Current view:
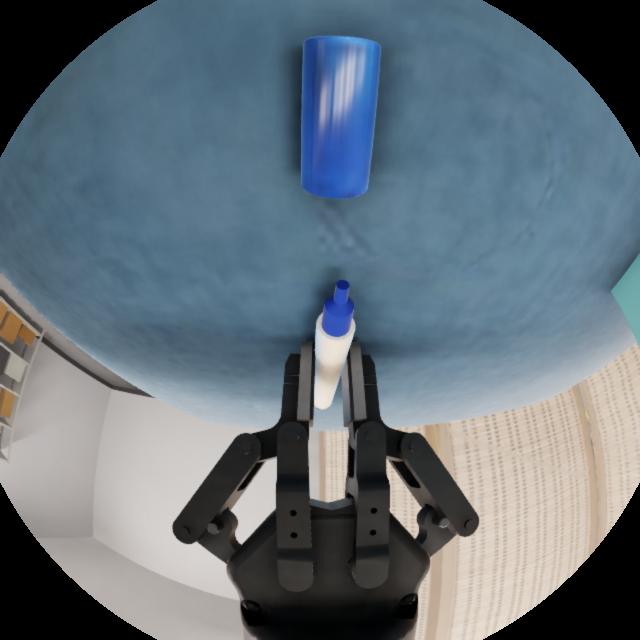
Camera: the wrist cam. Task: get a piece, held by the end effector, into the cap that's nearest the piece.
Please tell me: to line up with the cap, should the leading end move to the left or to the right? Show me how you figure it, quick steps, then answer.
Leading end at (342, 284), cap at (334, 183)
Gap along the axis ≈ 31.9 mm
Pushed straight in, it lands at (355, 186)
Its miss has a component of 21.0 px to the right
Scale that way ≈ 4.72 px/mm
Offset = 21.0 / 4.72 = 4.4 mm
So: left

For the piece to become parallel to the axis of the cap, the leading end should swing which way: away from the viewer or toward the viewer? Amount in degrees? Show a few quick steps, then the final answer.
Leading end at (342, 284)
50 mm back along its center line: (330, 356)
If it were straight, that would be at (332, 356)
The difference has a component of 0.4 px away from the viewer
At about 1.92 px/mm, that's 0.4 / 1.92 = 0.2 mm
Its back end leans asin(0.2 / 50) = 0° that way
So: 0°

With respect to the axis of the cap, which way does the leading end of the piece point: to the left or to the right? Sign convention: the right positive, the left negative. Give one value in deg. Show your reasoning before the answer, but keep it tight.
Leading end at (342, 284)
50 mm back along its center line: (330, 356)
If it were straight, that would be at (332, 356)
The difference has a component of 2.2 px to the left
At about 2.13 px/mm, that's 2.2 / 2.13 = 1.0 mm
Its back end leans asin(1.0 / 50) = 1° that way, so its leading end points to the right
So: 1
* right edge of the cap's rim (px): (365, 187)
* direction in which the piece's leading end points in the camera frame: [0.04, -0.55, -0.83]
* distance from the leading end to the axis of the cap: 4.5 mm
